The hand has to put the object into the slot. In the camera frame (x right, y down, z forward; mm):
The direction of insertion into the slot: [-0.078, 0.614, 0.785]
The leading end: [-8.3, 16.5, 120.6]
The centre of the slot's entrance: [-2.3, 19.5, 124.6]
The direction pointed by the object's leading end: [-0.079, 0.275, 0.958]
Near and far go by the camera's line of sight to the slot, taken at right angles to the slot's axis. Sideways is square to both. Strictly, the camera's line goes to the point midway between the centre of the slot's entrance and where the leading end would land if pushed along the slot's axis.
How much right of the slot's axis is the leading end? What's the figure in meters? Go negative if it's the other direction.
-0.0064

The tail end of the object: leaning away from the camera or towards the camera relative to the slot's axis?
Towards

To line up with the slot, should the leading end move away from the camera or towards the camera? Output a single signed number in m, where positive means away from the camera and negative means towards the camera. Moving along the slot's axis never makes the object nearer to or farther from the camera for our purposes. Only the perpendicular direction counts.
0.0004

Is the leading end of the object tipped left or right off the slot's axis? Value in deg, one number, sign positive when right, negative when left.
-1
